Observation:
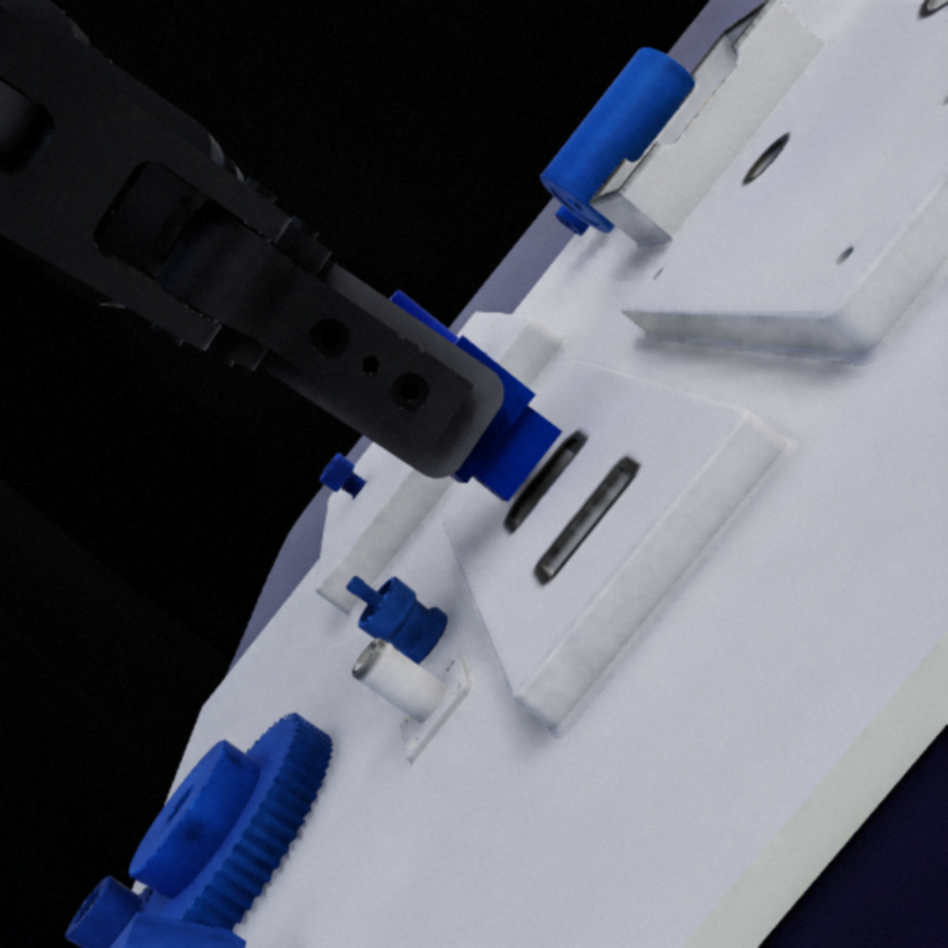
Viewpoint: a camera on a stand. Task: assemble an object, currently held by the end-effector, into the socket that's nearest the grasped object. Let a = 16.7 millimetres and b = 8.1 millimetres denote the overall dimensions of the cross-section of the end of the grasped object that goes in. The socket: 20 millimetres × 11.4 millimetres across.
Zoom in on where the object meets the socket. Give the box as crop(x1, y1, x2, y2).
crop(460, 370, 640, 550)
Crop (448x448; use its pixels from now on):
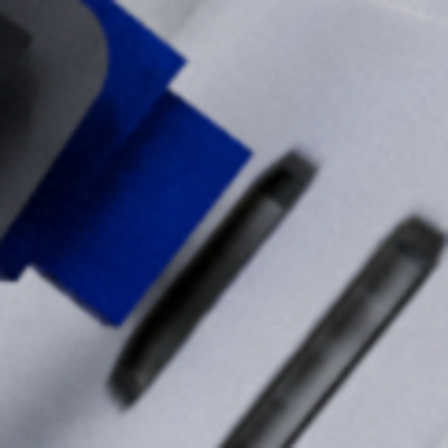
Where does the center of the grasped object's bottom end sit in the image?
(176, 241)
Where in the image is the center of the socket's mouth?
(207, 274)
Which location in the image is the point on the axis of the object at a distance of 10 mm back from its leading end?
(74, 159)
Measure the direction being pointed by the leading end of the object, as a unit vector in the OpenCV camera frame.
[0.78, 0.62, 0.11]
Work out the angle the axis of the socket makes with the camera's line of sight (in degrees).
76.1°
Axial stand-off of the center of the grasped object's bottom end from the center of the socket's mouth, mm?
3.7 mm
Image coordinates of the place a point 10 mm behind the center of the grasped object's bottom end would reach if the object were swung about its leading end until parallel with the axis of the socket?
(74, 161)
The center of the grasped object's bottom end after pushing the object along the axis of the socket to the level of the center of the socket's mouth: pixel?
(213, 270)
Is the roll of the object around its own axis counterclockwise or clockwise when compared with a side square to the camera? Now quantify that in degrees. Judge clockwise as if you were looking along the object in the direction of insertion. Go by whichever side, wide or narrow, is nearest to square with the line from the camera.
counterclockwise, 8.5°
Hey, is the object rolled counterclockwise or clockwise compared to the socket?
counterclockwise
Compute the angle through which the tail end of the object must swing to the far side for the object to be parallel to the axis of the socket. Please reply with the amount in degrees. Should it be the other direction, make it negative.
-4.1
